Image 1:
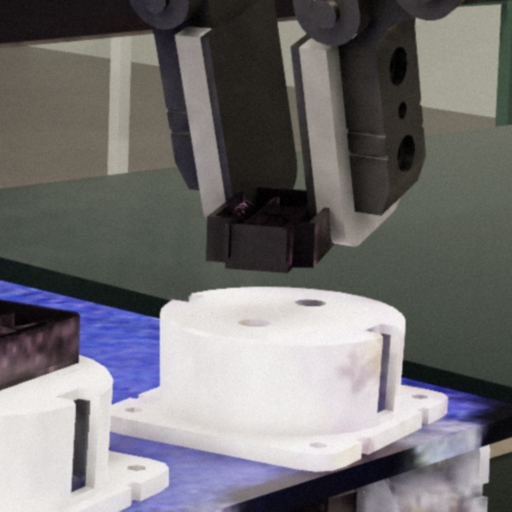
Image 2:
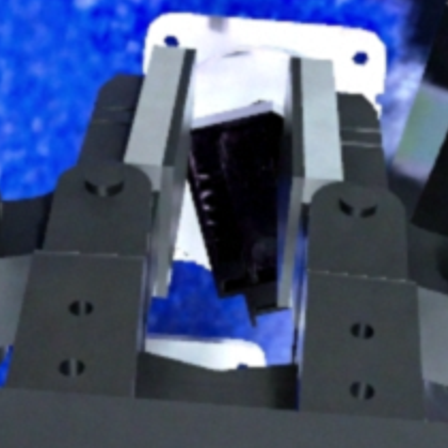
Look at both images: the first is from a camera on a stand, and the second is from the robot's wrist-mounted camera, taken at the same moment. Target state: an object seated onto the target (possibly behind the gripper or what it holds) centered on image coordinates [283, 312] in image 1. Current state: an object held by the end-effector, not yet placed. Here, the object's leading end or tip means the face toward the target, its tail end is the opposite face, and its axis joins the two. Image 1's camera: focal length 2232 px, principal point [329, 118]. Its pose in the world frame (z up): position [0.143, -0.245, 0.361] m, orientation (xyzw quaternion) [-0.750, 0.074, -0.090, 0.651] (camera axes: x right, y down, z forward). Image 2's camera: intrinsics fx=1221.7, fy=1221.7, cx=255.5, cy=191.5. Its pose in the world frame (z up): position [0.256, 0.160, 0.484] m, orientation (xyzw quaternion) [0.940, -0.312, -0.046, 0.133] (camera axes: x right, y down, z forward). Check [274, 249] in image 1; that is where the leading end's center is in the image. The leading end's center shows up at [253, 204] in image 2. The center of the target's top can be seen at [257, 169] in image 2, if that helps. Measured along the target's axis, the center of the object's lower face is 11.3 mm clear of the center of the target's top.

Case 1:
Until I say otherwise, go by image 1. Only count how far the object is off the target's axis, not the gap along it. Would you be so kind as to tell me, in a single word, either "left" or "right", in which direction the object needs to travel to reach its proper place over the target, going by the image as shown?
right
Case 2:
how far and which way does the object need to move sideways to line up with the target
1.9 mm right
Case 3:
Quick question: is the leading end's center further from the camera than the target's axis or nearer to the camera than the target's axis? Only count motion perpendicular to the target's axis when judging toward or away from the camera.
Nearer
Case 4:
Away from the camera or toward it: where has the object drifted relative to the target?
Toward it
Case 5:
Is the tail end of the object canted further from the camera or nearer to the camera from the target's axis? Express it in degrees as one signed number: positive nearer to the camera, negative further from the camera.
+1
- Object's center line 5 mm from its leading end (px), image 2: [253, 214]
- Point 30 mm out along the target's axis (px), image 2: [256, 220]
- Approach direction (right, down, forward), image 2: [0.00, -0.28, 0.96]
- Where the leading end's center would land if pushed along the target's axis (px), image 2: [253, 186]
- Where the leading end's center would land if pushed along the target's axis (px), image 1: [271, 315]
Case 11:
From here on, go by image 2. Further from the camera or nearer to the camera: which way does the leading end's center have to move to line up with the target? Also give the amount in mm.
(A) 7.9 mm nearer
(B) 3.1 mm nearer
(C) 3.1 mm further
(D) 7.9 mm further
B
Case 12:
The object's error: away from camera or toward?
Away from the camera.
